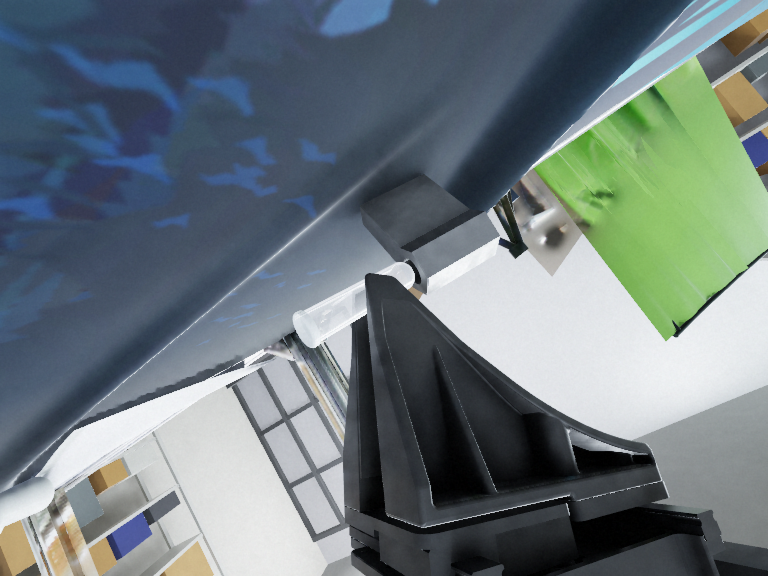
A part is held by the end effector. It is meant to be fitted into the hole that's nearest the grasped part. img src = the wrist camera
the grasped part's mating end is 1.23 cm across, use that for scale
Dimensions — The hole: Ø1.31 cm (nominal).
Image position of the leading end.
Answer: [409, 271]
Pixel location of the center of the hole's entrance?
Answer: [412, 271]
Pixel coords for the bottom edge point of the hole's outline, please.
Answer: [419, 284]
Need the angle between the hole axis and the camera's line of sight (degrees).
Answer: 70.0 deg
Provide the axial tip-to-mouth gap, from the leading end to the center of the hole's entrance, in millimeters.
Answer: 1 mm
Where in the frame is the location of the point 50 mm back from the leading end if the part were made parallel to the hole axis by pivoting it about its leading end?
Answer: [306, 330]
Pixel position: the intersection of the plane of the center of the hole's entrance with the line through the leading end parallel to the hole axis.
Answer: [411, 270]
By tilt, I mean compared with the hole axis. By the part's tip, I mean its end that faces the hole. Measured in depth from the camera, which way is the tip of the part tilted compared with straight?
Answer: Away from the camera
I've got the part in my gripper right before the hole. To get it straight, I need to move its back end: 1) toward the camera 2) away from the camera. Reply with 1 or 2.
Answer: 2
